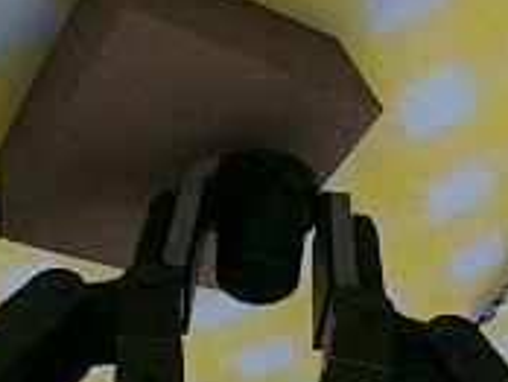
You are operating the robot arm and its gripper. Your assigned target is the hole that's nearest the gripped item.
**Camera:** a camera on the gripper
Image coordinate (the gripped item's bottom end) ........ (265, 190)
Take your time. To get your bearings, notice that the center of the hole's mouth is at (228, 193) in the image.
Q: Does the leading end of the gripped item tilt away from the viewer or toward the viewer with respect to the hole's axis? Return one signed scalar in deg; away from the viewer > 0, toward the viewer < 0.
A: 7
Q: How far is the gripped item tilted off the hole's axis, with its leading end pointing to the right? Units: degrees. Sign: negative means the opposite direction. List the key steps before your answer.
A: Leading end at (265, 190)
30 mm back along its center line: (257, 273)
If it were straight, that would be at (298, 272)
The difference has a component of 38.2 px to the left
At about 4.12 px/mm, that's 38.2 / 4.12 = 9.3 mm
Its back end leans asin(9.3 / 30) = 18° that way, so its leading end points to the right
=> 18
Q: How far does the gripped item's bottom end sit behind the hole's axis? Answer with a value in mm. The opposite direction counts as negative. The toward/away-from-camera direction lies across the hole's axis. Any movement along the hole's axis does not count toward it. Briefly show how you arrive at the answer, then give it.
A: Leading end at (265, 190), hole at (228, 193)
Gap along the axis ≈ 9.5 mm
Pushed straight in, it lands at (256, 167)
Its miss has a component of 15.8 px toward the viewer
Scale that way ≈ 2.46 px/mm
Offset = 15.8 / 2.46 = 6.4 mm
=> -6.4
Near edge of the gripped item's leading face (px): (252, 146)
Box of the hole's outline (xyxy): [172, 151, 281, 232]
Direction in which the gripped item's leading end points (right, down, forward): [0.04, -0.51, 0.86]
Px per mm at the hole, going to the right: 3.5
